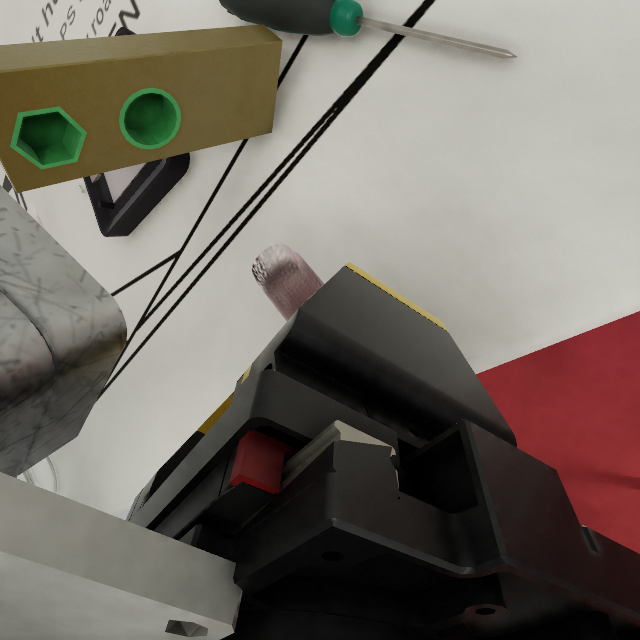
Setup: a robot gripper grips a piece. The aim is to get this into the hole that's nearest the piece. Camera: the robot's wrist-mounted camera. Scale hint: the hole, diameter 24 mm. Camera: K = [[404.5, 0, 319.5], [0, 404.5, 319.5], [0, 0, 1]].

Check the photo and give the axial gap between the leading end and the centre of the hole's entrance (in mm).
91.9 mm
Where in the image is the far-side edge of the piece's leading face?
(272, 261)
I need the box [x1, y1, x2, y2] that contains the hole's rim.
[123, 92, 176, 145]
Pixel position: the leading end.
(266, 255)
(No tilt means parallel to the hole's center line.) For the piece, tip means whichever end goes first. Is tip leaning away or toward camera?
toward
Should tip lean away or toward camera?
away
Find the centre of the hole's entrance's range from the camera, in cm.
21.7 cm
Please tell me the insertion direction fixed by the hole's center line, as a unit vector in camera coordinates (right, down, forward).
[-0.61, -0.72, 0.34]
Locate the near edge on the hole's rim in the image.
(133, 99)
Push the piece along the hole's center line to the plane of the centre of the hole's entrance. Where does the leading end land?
(151, 120)
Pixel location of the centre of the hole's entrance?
(151, 120)
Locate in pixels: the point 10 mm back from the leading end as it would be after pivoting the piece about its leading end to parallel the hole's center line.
(282, 273)
